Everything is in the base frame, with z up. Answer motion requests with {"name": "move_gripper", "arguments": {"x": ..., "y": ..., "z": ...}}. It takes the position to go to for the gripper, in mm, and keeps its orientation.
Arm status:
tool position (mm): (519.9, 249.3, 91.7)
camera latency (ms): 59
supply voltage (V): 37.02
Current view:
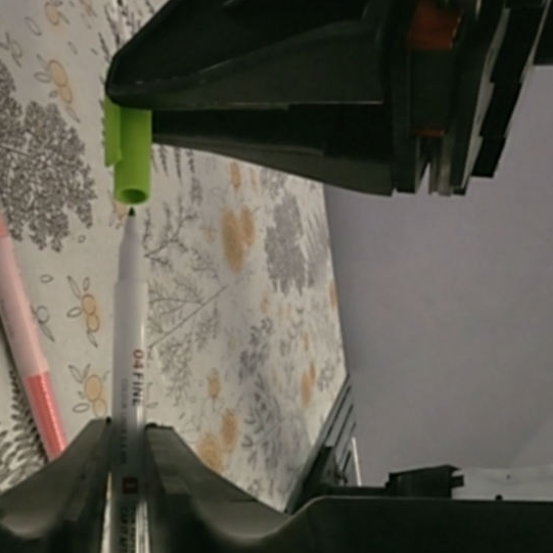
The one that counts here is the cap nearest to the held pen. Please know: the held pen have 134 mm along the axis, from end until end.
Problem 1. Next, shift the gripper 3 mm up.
{"name": "move_gripper", "arguments": {"x": 519.9, "y": 249.3, "z": 94.7}}
